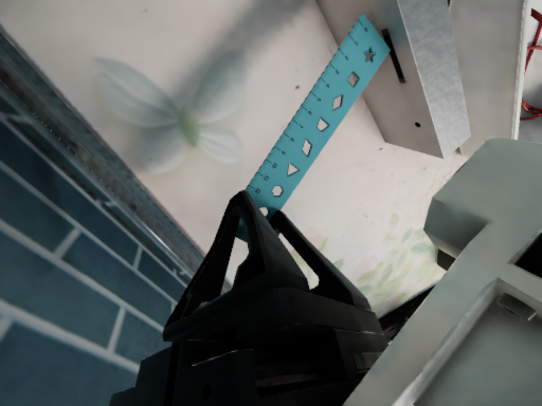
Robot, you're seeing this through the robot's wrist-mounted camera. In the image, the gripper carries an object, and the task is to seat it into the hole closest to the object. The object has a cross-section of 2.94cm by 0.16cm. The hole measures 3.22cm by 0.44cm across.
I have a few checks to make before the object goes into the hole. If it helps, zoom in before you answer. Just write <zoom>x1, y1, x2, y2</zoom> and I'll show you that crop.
<zoom>200, 0, 460, 260</zoom>
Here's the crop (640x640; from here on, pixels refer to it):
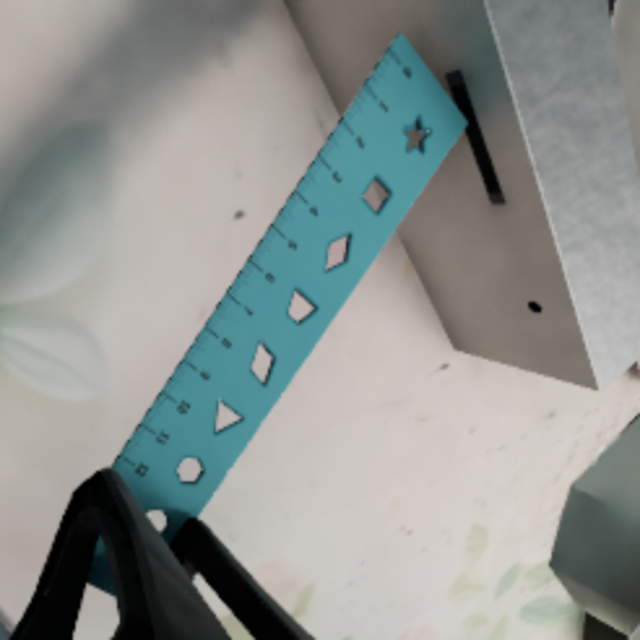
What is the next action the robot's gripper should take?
Swing the object's tail end 11° to the left and 4° away from the viewer, pivoting on its leading end. Twist it 9° clockwise, as seen from its tail end. Shift the object 19.7 mm to the right and 6.9 mm away from the viewer. Then guide it straight in.
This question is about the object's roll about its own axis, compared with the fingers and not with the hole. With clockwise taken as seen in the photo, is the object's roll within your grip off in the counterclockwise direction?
Yes
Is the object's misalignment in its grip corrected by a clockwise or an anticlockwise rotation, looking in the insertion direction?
Clockwise
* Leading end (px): (434, 79)
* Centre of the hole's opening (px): (477, 142)
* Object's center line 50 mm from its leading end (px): (320, 247)
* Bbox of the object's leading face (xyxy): [396, 29, 469, 124]
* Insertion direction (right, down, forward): [0.71, -0.70, -0.12]
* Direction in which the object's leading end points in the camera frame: [0.56, -0.83, -0.08]
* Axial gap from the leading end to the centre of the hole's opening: 3.4 mm
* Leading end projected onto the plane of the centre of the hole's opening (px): (444, 68)
